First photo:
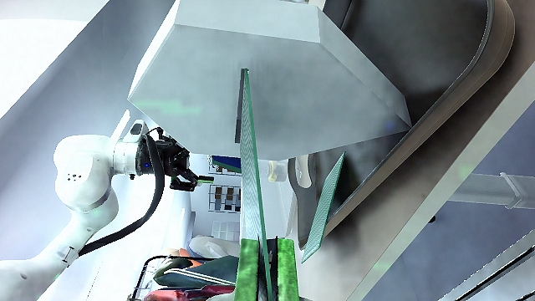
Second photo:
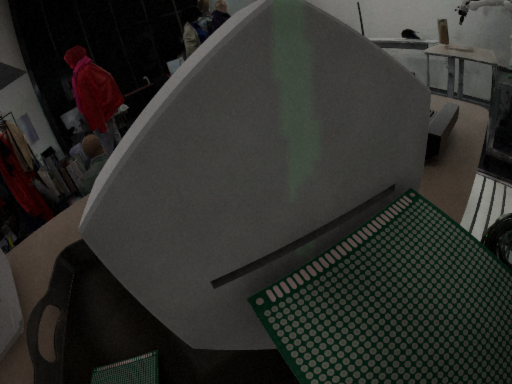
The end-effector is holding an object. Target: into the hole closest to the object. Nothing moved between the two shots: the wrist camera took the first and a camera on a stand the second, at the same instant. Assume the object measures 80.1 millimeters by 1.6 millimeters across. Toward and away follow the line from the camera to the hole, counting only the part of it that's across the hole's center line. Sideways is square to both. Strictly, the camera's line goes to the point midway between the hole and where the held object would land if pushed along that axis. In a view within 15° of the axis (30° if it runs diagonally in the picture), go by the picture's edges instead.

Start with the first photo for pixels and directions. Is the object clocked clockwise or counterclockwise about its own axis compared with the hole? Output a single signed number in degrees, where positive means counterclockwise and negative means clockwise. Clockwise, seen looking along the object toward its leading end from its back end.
1
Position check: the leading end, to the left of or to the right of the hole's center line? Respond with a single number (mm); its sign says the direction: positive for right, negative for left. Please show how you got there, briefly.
Leading end at [243, 113], hole at [240, 112]
Gap along the axis ≈ 6.7 mm
Pushed straight in, it lands at [243, 106]
Its miss has a component of 2.6 px right
Scale that way ≈ 1.46 px/mm
Offset = 2.6 / 1.46 = 1.8 mm
Answer: 1.8
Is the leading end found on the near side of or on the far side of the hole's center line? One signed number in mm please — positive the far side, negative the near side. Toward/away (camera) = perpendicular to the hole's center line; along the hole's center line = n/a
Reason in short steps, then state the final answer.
The first photo: leading end at [243, 113], hole at [240, 112]
The second photo: leading end at [345, 237], hole at [318, 232]
Let g be the gap along the axis, d the offset away from the first photo's camera, and s the offset to the right in the first photo
s ≈ 1.8 mm
In the first photo it looks 1.1 mm out along the axis: 0.79 g + 0.61 d = 1.1
In the second photo it looks -5.5 mm across the axis (down is positive): 0.9 d + 0.44 s = -5.5
Solving: g = 6.8 mm, d = -7.0 mm
Answer: -7.0
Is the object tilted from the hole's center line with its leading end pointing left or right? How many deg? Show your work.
Leading end at [243, 113]
50 mm back along its center line: [248, 180]
If it were straight, that would be at [237, 182]
The difference has a component of 11.1 px right
At about 1.72 px/mm, that's 11.1 / 1.72 = 6.5 mm
Its back end leans asin(6.5 / 50) = 7° that way, so its leading end points left
Answer: Left, 7°
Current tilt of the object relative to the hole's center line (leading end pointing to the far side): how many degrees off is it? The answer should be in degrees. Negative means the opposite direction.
3
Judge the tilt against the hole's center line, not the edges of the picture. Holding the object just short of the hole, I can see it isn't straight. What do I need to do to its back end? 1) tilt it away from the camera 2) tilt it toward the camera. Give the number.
1
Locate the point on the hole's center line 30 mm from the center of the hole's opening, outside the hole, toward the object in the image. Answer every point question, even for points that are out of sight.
[237, 148]
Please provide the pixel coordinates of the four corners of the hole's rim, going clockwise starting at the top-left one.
[241, 68], [248, 69], [240, 143], [234, 143]
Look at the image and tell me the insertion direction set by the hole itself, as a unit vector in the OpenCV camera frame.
[0.03, -0.86, 0.51]
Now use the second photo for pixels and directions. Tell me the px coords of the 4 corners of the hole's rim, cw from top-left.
[209, 281], [395, 183], [394, 191], [214, 289]
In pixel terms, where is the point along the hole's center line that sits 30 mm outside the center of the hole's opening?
[375, 290]
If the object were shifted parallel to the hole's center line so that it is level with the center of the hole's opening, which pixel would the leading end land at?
[334, 227]
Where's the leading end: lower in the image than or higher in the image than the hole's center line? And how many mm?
Higher, 5.3 mm
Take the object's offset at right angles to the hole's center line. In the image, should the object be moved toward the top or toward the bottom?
Bottom
